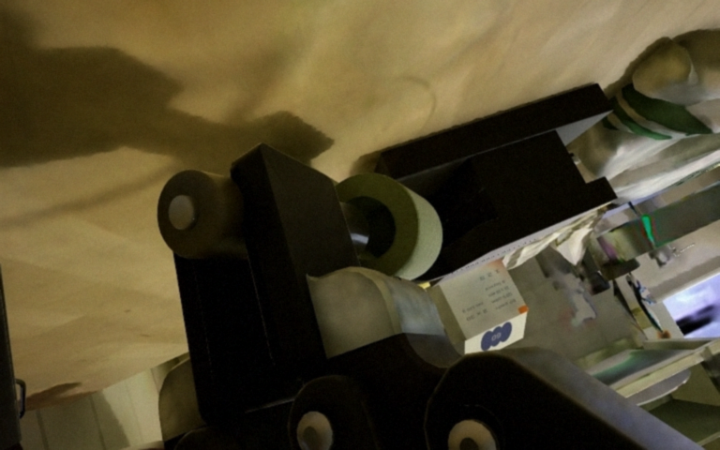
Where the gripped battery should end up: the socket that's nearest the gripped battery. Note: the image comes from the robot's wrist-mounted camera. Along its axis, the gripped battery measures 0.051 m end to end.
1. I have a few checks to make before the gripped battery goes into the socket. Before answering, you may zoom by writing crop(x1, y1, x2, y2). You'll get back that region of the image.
crop(190, 40, 510, 360)
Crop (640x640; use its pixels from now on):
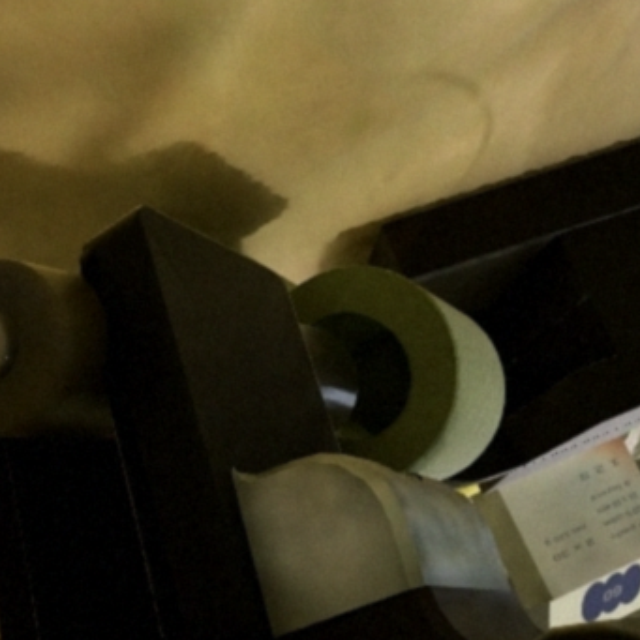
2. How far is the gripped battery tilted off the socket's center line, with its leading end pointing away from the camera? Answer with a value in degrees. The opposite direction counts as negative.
-4
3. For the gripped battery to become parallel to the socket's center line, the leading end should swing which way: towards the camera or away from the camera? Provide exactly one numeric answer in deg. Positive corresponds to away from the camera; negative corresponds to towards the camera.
4
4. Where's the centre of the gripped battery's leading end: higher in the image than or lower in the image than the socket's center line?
Lower
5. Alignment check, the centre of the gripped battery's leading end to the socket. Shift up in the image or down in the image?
Up
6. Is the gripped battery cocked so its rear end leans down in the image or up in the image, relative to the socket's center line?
Down
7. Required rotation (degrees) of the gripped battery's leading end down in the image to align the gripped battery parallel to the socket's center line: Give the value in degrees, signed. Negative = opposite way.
3
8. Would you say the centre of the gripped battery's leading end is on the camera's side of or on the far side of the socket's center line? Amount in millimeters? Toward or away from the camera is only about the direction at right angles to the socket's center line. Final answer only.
Far side, 3.1 mm
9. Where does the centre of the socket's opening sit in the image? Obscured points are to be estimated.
(349, 375)
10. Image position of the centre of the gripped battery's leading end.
(310, 383)
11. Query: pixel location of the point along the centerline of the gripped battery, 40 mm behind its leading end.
(92, 364)
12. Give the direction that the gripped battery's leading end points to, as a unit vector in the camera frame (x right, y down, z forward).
[0.43, 0.05, 0.90]
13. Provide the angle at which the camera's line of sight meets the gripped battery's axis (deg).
27°
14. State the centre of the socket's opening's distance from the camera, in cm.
11.9 cm
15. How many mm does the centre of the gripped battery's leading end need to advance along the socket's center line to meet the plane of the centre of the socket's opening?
4.1 mm
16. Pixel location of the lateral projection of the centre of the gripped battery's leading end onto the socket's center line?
(337, 372)
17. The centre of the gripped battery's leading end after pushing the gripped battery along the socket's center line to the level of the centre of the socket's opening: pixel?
(323, 385)
